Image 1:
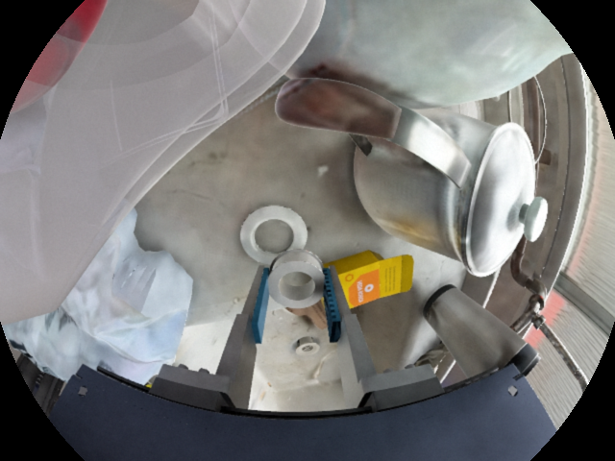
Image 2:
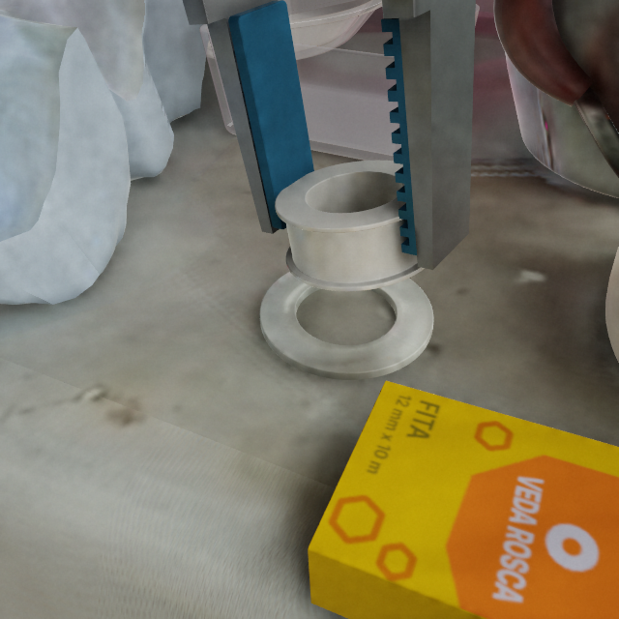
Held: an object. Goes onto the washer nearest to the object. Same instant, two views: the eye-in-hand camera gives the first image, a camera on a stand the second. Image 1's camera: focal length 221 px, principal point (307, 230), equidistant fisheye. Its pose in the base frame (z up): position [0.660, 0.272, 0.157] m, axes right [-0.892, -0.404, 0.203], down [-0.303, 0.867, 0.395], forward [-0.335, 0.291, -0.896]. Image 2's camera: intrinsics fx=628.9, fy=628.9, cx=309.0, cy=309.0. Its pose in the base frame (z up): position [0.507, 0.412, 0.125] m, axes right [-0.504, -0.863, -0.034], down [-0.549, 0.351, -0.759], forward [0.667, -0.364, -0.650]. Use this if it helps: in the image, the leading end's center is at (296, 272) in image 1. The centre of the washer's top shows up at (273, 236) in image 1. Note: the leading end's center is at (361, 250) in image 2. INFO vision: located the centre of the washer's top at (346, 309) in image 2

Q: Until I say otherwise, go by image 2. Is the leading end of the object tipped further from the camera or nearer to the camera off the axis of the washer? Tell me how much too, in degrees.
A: Nearer, 6°
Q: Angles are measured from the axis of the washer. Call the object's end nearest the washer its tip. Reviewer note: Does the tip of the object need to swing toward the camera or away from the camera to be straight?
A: The tip needs to swing 6° away from the camera.
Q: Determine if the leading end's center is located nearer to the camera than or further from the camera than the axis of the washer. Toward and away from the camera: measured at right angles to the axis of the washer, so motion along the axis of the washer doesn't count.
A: Nearer
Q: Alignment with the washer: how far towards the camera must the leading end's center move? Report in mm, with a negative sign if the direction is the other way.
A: -16.8
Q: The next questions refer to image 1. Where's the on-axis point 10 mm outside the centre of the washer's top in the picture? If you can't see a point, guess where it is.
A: (274, 242)
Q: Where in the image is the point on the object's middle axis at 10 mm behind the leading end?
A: (296, 281)
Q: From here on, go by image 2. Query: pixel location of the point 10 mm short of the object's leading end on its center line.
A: (356, 212)
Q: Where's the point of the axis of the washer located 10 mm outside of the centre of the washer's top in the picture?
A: (346, 282)
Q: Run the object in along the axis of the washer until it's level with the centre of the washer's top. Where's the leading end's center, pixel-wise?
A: (358, 349)
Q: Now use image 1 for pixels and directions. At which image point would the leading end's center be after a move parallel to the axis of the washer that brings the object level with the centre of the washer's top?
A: (290, 249)
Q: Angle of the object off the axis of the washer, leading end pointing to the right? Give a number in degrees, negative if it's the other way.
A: +9
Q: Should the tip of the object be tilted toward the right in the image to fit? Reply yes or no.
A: no
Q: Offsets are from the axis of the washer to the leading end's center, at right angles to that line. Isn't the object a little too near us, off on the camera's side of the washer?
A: No
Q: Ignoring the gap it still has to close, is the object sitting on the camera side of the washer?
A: No
